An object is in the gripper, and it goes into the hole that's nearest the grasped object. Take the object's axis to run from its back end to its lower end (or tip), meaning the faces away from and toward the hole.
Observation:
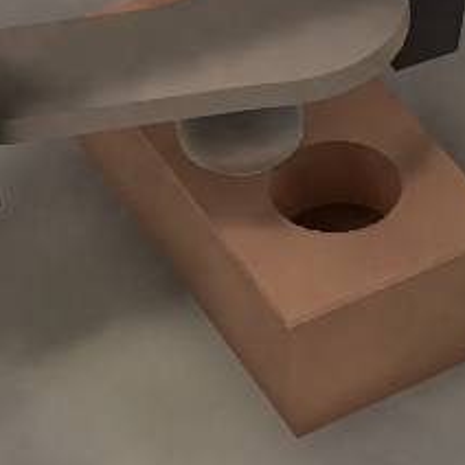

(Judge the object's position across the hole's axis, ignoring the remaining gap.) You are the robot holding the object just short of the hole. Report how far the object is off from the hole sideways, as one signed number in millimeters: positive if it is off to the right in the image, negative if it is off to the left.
-9.0 mm
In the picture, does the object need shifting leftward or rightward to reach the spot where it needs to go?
It needs shifting rightward.
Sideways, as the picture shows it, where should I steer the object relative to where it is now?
Further right
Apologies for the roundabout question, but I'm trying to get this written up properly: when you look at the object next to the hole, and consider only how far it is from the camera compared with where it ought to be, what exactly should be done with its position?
Move it farther from the camera
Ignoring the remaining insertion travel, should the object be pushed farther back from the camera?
Yes.
